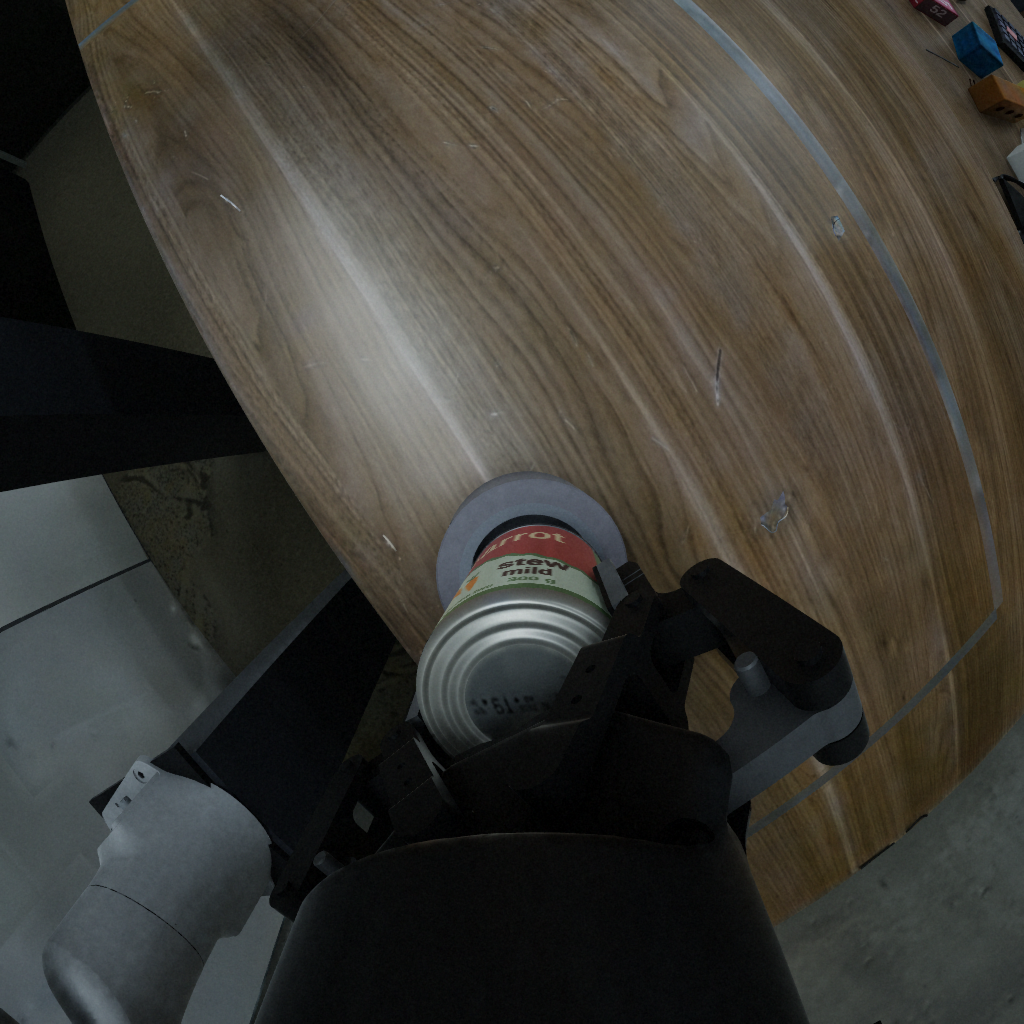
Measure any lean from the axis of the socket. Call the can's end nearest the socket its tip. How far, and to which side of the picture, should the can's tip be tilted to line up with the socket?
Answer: 6.3° to the left
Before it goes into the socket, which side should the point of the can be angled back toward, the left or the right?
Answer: It should be angled back toward the left.
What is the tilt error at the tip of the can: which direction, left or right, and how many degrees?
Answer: Right, 6.3°
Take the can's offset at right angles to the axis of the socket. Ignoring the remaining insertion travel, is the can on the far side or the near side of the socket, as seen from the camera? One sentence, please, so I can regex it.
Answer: It is on the near side.
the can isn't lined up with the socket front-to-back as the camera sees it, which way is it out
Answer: forward, toward the camera
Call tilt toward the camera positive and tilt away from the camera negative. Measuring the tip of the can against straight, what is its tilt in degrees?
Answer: -2.2°
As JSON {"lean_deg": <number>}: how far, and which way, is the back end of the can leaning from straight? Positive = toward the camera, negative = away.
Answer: {"lean_deg": 2.2}
